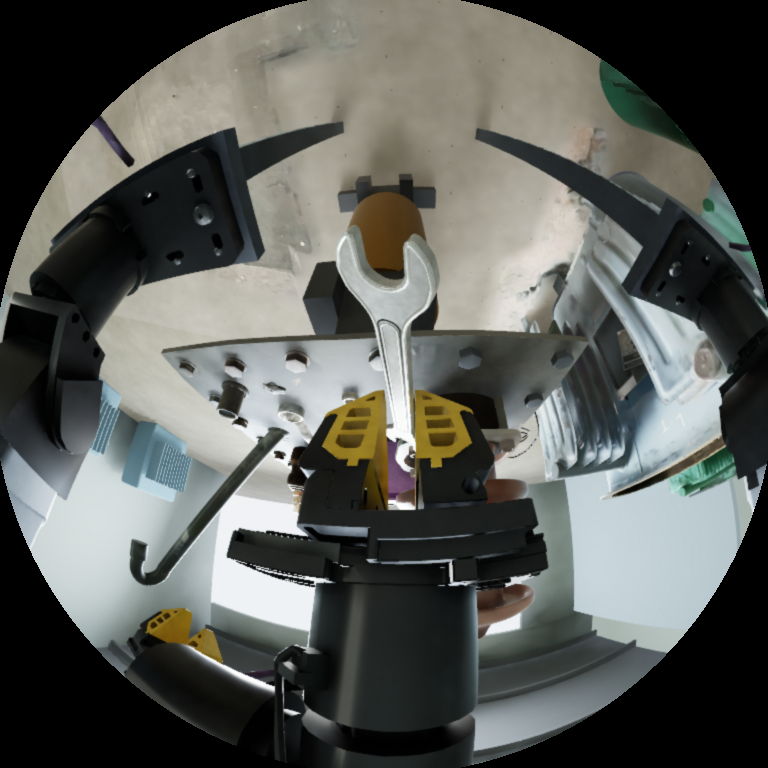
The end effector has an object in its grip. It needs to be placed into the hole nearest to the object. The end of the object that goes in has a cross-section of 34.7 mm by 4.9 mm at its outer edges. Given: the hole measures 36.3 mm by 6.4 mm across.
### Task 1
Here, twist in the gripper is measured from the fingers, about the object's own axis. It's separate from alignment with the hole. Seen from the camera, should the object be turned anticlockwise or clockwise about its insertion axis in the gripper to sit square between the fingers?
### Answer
Anticlockwise

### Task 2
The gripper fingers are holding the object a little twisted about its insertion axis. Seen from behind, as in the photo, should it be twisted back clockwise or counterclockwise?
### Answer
Counterclockwise

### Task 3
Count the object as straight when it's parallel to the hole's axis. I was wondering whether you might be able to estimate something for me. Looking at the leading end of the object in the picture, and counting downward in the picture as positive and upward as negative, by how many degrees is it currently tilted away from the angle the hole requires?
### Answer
-3°

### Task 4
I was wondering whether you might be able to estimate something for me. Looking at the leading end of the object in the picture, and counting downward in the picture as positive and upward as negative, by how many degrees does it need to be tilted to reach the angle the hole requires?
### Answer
+3°

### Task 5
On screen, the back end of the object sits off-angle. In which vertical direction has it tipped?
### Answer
Down

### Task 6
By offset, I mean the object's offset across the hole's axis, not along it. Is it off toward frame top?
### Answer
Yes

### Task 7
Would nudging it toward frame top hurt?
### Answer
Yes

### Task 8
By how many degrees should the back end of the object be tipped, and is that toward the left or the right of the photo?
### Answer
2°, toward the right.

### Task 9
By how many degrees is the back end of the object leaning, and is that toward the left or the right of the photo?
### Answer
2°, toward the left.

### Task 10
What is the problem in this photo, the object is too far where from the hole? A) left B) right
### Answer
B

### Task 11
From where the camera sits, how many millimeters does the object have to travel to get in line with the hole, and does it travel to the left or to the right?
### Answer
7.8 mm, to the left

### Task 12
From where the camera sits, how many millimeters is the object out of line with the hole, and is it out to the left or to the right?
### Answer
7.8 mm, to the right

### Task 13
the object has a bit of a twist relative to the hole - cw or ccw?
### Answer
cw

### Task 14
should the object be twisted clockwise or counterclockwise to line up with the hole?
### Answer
counterclockwise

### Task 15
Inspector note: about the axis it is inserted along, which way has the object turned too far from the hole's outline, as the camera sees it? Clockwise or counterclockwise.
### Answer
clockwise
